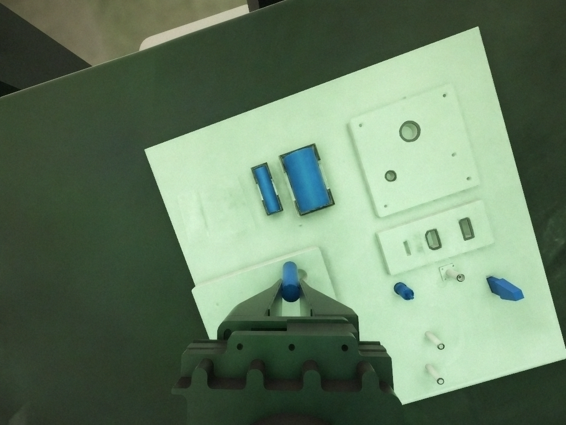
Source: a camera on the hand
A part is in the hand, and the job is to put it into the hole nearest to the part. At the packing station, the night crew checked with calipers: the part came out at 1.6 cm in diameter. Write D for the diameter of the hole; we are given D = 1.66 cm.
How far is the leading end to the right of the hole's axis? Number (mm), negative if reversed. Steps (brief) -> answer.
Leading end at [289, 268], hole at [299, 276]
Gap along the axis ≈ 2.7 mm
Pushed straight in, it lands at [289, 267]
Its miss has a component of 9.0 px to the left
Scale that way ≈ 0.92 px/mm
Offset = 9.0 / 0.92 = 9.8 mm
Answer: -9.8
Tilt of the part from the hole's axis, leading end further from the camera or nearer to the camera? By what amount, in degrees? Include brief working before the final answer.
If it were straight, the part would be seen about 20° from end-on
It's seen about 23° from end-on
Its back end leans 23 - 20 = 3° further from the camera, so its leading end points nearer to the camera
Answer: Nearer, 3°
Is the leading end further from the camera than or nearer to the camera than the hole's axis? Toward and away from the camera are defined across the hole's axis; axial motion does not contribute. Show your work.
Leading end at [289, 268], hole at [299, 276]
Gap along the axis ≈ 2.7 mm
Pushed straight in, it lands at [289, 267]
Its miss has a component of 10.0 px nearer to the camera
Scale that way ≈ 0.9 px/mm
Offset = 10.0 / 0.9 = 11.1 mm
Answer: Nearer
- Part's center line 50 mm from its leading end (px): [290, 293]
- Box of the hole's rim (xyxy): [292, 269, 307, 284]
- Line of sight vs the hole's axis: 23°
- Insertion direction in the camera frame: [0.03, -0.06, 1.00]
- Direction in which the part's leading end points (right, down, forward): [0.02, -0.11, 0.99]
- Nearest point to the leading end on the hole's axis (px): [299, 277]
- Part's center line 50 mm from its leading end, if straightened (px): [290, 290]
